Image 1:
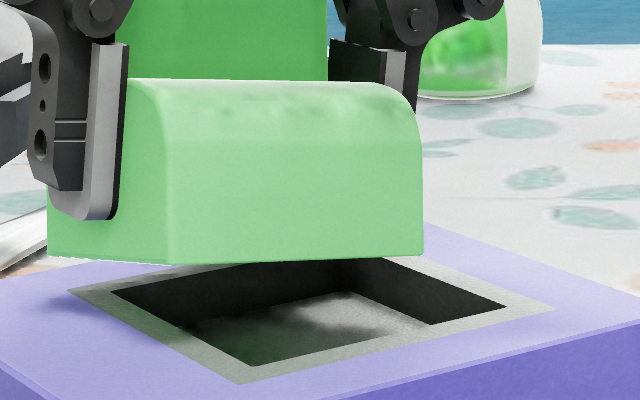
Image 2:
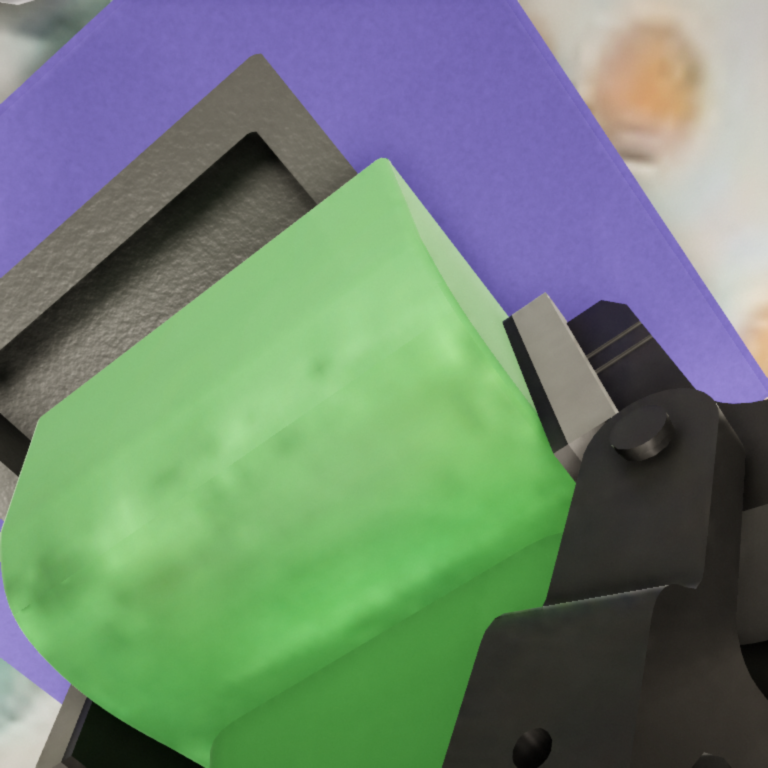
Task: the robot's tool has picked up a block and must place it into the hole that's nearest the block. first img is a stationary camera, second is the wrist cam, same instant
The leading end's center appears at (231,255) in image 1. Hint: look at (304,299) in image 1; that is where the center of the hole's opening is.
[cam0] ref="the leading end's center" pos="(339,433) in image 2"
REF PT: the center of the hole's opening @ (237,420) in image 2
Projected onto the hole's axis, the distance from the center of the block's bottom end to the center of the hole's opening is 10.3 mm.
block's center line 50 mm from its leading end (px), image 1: (228,28)
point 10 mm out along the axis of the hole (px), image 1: (302,255)
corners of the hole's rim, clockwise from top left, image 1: (108,291), (346,243), (508,306), (252,367)
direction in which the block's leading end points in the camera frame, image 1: [0.01, 1.00, 0.01]
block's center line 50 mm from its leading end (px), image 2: (382,725)
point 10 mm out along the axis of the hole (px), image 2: (235,446)
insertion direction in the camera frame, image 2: [-0.12, -0.35, 0.93]
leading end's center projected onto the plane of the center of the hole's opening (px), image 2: (334,407)
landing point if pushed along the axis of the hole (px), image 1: (232,300)
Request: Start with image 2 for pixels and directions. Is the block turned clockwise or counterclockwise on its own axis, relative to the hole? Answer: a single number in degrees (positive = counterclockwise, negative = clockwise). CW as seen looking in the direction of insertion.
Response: -1
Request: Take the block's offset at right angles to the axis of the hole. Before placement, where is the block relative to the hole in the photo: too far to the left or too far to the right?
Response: It's too far to the right.
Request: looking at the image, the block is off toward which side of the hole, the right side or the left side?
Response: the right side
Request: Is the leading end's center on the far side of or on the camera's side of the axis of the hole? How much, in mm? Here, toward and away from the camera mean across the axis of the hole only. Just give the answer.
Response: camera's side, 1 mm
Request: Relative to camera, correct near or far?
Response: Far
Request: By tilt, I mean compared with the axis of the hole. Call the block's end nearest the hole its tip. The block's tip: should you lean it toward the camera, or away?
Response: away
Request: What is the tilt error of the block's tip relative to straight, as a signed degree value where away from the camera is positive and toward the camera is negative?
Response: -14°
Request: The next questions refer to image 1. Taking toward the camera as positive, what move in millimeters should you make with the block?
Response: 1 mm
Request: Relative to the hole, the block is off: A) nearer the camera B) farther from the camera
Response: B
